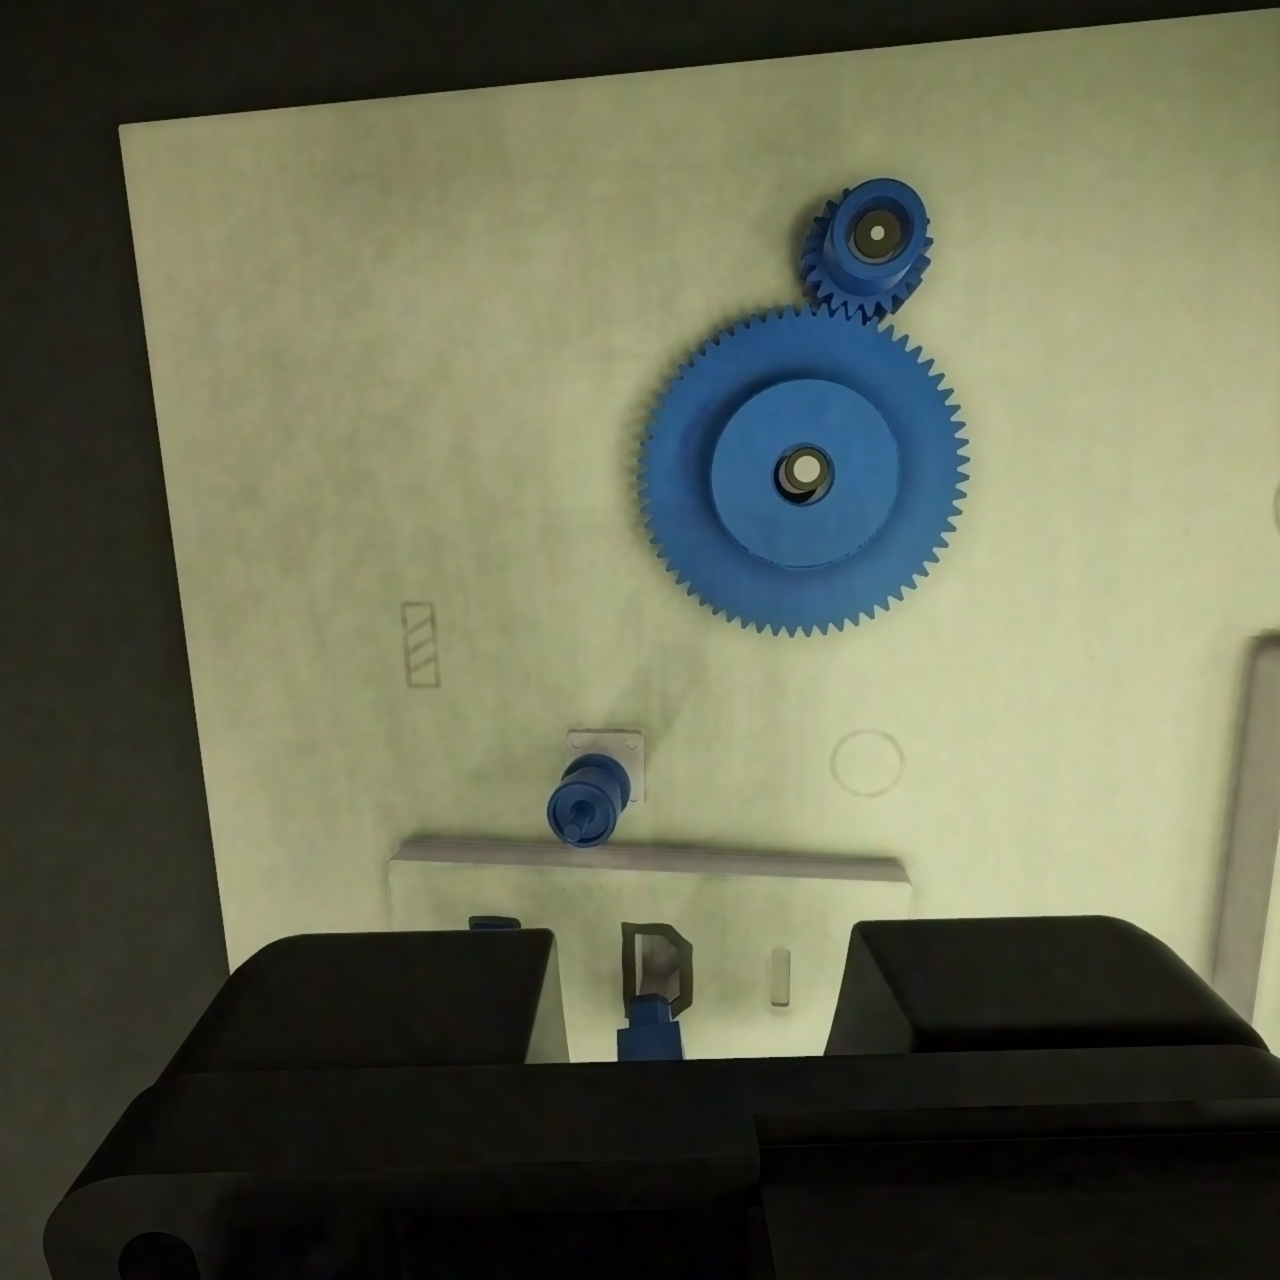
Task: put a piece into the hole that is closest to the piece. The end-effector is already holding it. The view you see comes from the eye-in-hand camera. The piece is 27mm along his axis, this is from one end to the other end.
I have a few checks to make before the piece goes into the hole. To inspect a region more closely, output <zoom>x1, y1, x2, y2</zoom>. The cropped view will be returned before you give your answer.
<zoom>540, 910, 740, 1110</zoom>
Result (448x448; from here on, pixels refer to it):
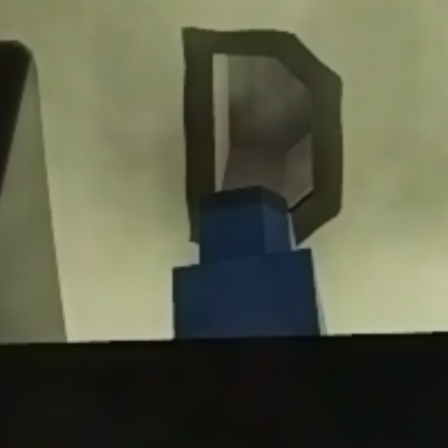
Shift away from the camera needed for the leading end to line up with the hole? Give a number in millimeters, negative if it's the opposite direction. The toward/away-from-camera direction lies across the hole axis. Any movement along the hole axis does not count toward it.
-5.6
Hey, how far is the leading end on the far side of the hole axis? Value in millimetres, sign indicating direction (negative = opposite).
5.6
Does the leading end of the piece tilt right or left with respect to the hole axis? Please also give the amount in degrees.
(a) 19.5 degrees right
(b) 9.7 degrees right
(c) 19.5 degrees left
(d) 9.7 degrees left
d
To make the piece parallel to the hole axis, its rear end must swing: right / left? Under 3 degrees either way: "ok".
left
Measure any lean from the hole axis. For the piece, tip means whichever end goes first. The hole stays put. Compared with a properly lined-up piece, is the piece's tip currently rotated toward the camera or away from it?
The tip is rotated 5.6° toward the camera.
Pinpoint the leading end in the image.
(255, 257)
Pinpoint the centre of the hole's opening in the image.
(262, 141)
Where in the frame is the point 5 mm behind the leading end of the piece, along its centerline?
(257, 301)
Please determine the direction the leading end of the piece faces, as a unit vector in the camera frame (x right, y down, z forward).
[-0.03, -0.29, 0.96]
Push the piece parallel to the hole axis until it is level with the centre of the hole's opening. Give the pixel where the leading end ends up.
(265, 192)
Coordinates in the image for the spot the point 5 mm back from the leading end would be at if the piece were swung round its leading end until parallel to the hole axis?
(249, 295)
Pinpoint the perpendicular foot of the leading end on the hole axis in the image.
(252, 203)
